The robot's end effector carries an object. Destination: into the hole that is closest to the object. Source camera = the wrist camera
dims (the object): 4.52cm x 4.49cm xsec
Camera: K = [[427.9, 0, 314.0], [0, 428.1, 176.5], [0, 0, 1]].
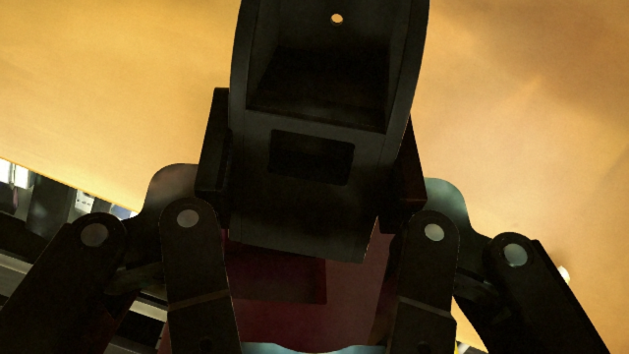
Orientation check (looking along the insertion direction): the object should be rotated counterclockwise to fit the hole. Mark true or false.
True
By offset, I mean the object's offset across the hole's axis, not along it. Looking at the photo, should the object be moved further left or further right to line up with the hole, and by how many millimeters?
Further left, 10.3 mm
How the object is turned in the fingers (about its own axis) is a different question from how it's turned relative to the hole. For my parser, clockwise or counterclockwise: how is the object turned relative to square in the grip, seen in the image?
clockwise
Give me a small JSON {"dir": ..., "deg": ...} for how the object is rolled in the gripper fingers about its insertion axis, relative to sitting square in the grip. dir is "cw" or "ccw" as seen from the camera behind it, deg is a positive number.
{"dir": "cw", "deg": 9}
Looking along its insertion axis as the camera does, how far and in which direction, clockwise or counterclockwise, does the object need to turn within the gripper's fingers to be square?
It needs to turn 9° counterclockwise in the fingers.
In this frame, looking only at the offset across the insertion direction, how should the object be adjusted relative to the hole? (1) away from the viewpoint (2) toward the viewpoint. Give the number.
1
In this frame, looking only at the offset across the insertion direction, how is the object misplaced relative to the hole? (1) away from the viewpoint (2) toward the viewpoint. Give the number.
2
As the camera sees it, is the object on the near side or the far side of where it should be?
the near side
